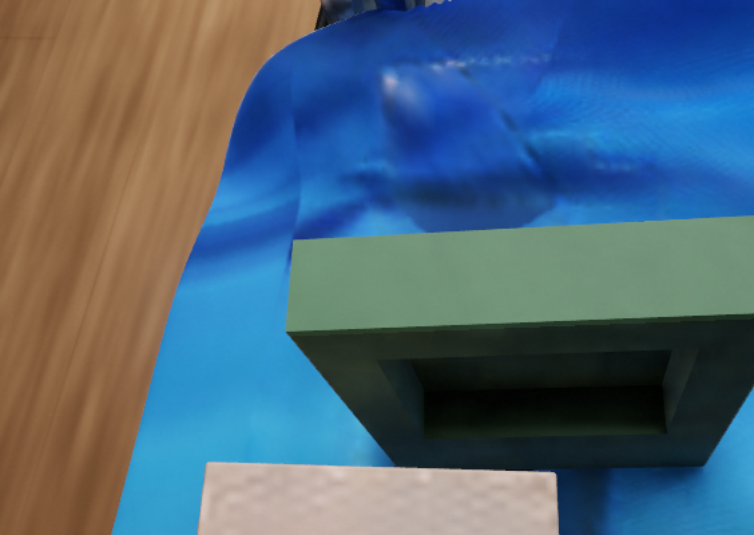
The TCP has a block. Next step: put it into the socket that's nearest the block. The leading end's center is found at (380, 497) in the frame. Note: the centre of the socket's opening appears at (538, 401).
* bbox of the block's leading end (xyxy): [204, 460, 557, 524]
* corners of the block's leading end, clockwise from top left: (204, 460), (557, 471), (506, 524), (249, 517)
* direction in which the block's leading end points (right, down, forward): [0.02, -0.91, 0.41]
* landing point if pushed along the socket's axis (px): (384, 388)
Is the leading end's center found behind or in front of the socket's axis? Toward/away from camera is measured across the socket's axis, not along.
in front
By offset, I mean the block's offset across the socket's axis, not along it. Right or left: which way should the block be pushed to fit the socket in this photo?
It should be pushed to the right.
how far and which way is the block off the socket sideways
32.3 mm left
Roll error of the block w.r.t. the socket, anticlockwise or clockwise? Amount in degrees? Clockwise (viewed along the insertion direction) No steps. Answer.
12° clockwise
